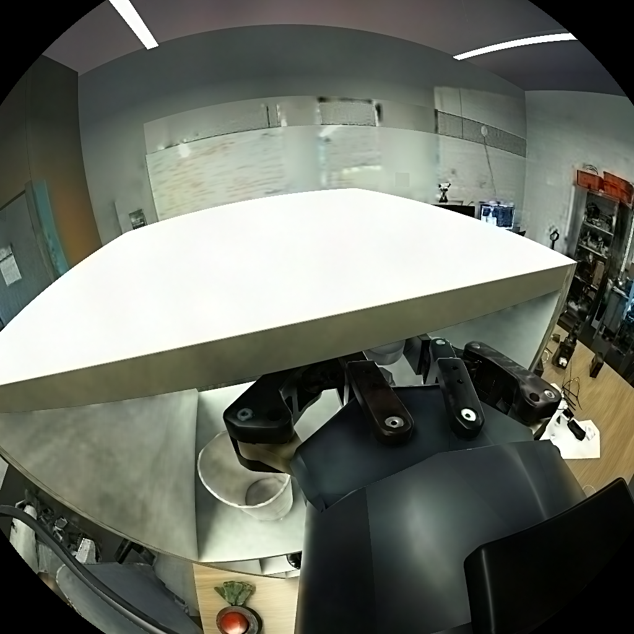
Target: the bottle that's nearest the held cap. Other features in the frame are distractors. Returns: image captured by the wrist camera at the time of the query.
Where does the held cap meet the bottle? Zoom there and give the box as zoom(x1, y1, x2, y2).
zoom(340, 320, 440, 420)
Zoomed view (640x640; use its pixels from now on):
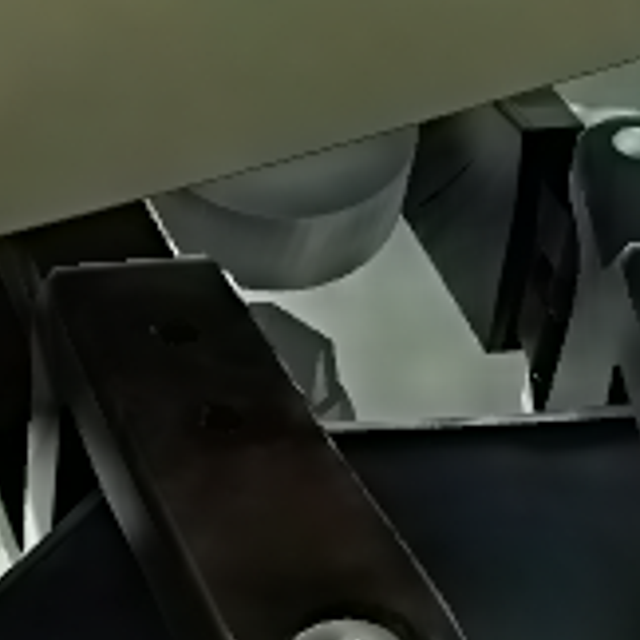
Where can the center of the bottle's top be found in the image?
(238,371)
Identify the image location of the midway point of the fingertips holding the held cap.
(247,60)
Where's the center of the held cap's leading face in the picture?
(264,180)
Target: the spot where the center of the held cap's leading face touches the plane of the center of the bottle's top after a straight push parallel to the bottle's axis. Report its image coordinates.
(248,342)
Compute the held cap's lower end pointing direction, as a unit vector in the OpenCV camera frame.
[0.07, 0.73, 0.68]
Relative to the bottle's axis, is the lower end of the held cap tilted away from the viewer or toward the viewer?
away
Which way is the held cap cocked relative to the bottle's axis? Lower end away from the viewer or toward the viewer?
away
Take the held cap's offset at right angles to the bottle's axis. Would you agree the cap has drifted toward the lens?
No
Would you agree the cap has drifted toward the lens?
No
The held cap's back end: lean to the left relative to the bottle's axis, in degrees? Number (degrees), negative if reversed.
-3
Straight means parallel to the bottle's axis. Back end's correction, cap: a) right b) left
b
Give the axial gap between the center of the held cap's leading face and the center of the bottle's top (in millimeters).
22.4 mm
